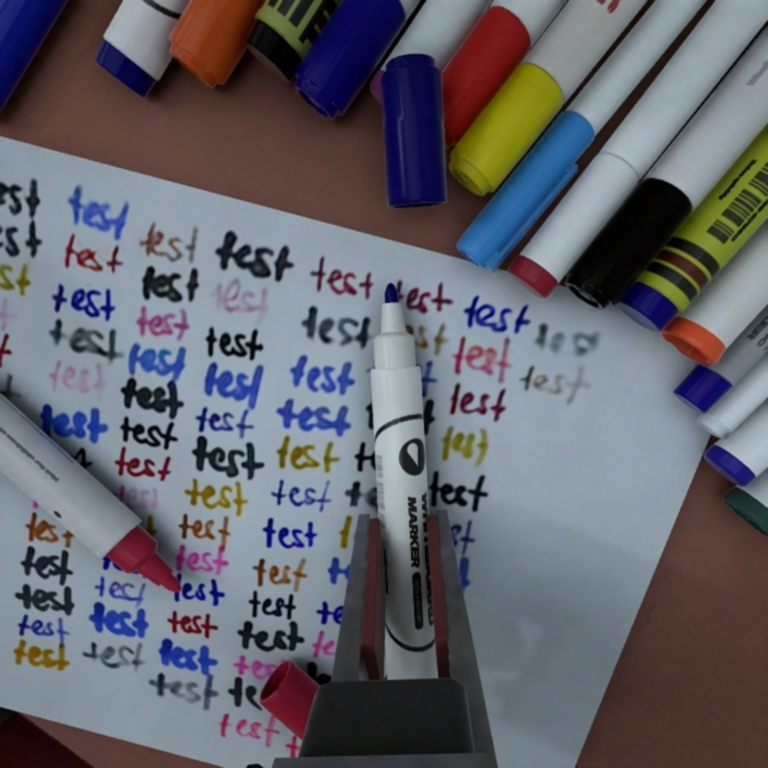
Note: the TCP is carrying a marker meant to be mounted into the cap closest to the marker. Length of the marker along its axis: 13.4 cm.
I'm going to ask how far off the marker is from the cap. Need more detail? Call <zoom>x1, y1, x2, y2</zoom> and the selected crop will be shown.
<zoom>250, 120, 470, 340</zoom>
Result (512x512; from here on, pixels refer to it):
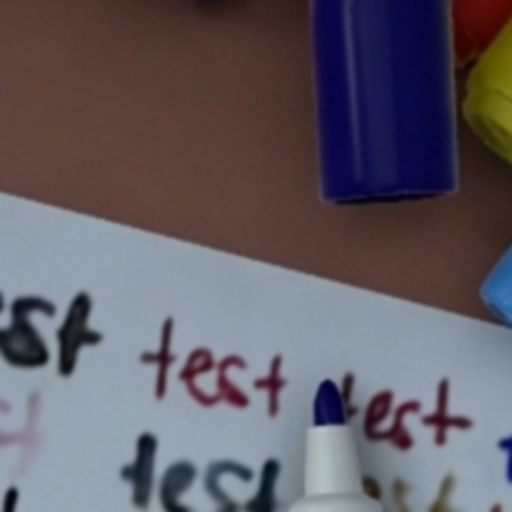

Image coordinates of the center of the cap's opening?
(389, 198)

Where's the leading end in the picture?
(327, 377)

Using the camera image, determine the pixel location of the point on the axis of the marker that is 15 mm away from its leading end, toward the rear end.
(333, 489)

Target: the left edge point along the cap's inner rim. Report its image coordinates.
(331, 202)

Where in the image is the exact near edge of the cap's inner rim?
(390, 193)

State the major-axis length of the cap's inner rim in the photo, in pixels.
113 px

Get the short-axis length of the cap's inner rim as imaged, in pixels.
8 px

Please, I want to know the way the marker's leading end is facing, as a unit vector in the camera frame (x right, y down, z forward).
[-0.06, -1.00, -0.03]

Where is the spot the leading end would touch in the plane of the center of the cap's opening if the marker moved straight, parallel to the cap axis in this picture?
(316, 211)

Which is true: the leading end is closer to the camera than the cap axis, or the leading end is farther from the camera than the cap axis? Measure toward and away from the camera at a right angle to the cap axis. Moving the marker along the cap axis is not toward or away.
farther

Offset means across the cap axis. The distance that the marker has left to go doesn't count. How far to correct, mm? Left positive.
-9.0 mm

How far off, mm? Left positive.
9.0 mm

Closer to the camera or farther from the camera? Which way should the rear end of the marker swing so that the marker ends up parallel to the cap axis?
farther

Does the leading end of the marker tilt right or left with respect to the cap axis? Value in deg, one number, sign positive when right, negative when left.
0

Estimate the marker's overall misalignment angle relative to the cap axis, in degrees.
14 deg
